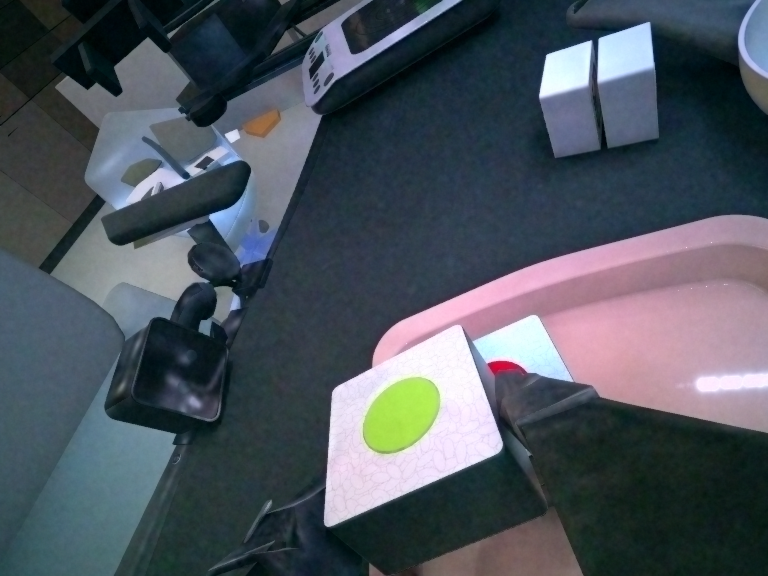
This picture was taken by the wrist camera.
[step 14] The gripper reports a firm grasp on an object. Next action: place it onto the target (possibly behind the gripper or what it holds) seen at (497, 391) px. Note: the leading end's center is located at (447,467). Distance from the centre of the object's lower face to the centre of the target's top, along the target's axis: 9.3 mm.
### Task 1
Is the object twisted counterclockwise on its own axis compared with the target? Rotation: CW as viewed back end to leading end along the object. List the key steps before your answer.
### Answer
Across its leading end, its midline runs from (379,497) to (520,435)
Matched to the target, that would run from (379,495) to (521,437)
So it's rolled about 2° counterclockwise
Answer: yes
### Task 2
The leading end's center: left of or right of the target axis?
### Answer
left
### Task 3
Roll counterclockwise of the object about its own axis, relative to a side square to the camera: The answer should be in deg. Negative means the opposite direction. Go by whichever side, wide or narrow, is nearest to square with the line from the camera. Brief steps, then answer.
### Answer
Across its leading end, its midline runs from (379,497) to (520,435)
Square to the camera, that would run from (387,525) to (504,412)
So it's rolled about 24° clockwise
Answer: -24
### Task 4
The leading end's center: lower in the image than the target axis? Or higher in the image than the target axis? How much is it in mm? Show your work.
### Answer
Leading end at (447,467), target at (497,391)
Gap along the axis ≈ 9.3 mm
Pushed straight on, it lands at (461,480)
Its miss has a component of 79.7 px down in the image
Scale that way ≈ 3.86 px/mm
Offset = 79.7 / 3.86 = 20.6 mm
Answer: lower, 20.6 mm
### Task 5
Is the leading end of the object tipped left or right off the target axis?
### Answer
right
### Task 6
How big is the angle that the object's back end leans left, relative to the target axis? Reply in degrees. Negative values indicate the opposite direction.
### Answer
5
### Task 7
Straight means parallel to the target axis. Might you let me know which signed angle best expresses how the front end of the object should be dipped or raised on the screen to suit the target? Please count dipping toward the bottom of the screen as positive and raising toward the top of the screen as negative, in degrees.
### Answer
-14°
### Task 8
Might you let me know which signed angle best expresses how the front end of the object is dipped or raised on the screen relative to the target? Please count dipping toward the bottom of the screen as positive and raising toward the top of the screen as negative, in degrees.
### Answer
+14°
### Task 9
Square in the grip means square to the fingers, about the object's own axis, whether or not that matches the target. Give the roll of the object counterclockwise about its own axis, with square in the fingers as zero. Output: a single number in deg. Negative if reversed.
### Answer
1
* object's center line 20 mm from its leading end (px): (403,416)
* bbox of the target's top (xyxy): [419, 311, 602, 485]
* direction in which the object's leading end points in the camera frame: [0.53, 0.72, 0.45]
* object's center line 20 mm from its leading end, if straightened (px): (409,435)
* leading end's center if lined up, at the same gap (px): (486,375)
